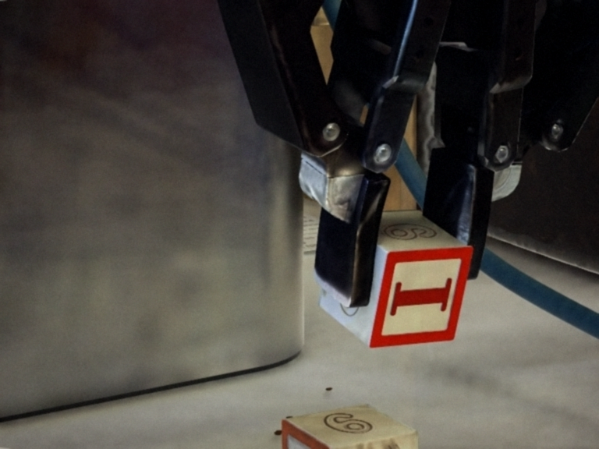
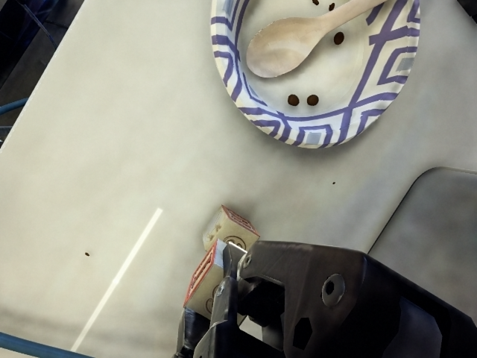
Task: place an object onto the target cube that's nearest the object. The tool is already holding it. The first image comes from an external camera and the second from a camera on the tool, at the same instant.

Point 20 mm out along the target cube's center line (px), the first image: [349, 360]
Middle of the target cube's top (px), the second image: [233, 243]
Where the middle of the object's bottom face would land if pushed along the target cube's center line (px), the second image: [218, 245]
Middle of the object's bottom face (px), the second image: [225, 269]
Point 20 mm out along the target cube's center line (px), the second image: [239, 256]
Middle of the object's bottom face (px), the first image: [385, 323]
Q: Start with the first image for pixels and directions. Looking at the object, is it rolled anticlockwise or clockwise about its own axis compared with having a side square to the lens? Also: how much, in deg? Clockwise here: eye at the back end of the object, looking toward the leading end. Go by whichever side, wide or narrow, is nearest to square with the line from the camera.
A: 35° anticlockwise
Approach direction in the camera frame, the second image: [-0.21, -0.21, 0.96]
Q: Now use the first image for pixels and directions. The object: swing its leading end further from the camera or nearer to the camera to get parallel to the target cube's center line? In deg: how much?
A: 6° nearer
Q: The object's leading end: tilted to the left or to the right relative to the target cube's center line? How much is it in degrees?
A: 9° left
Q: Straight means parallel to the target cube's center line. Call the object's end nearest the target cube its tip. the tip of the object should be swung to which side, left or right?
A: right
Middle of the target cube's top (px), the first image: [349, 424]
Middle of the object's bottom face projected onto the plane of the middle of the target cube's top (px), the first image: [384, 429]
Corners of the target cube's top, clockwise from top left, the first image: [280, 418], [367, 402], [419, 431], [329, 448]
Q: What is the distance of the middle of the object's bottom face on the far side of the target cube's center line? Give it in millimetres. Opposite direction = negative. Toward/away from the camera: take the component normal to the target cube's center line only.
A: -4.5
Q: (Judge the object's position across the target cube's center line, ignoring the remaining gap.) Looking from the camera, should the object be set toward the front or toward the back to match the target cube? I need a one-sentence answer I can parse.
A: It should be set toward the back.
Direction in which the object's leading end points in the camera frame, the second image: [-0.02, -0.18, 0.98]
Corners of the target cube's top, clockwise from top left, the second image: [228, 216], [261, 236], [238, 268], [204, 250]
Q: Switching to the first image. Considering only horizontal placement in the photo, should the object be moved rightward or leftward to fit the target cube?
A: It should be moved leftward.
